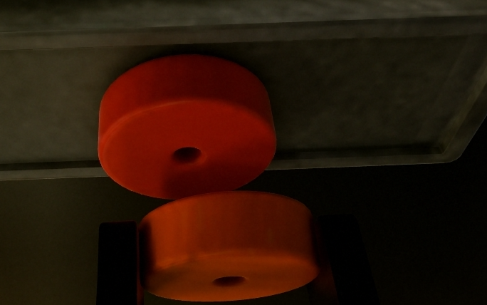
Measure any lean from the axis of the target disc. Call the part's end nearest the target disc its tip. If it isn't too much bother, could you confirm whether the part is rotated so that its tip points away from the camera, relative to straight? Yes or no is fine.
No
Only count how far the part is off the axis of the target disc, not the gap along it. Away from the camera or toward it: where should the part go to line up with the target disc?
Toward it
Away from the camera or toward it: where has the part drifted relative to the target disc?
Away from it
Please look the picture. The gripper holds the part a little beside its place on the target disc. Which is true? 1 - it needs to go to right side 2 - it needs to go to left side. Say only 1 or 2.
2
